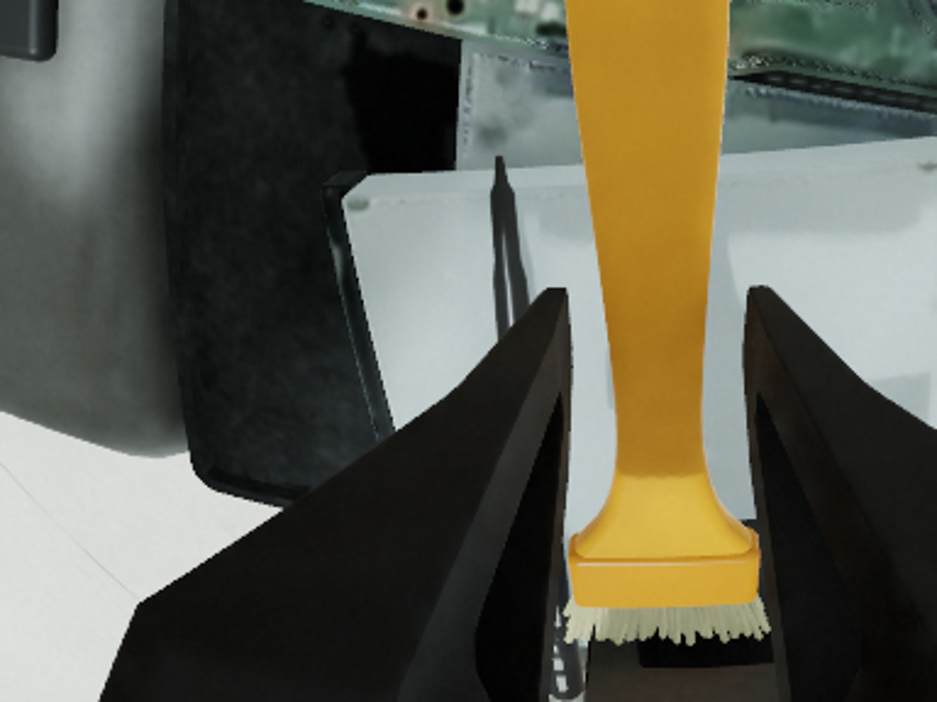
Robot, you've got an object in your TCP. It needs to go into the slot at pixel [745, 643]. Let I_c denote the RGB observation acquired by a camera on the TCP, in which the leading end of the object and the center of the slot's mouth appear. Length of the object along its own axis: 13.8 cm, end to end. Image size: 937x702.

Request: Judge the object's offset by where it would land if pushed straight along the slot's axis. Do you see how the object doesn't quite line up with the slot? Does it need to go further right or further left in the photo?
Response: It needs to go further right.
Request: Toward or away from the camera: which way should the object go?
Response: Toward the camera
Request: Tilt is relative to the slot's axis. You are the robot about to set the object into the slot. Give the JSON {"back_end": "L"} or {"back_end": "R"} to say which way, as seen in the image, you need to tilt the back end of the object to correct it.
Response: {"back_end": "L"}
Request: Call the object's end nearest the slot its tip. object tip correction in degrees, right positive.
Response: 2
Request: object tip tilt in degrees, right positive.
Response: -2
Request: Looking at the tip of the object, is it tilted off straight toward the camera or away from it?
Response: Away
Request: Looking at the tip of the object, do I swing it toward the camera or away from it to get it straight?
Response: Toward
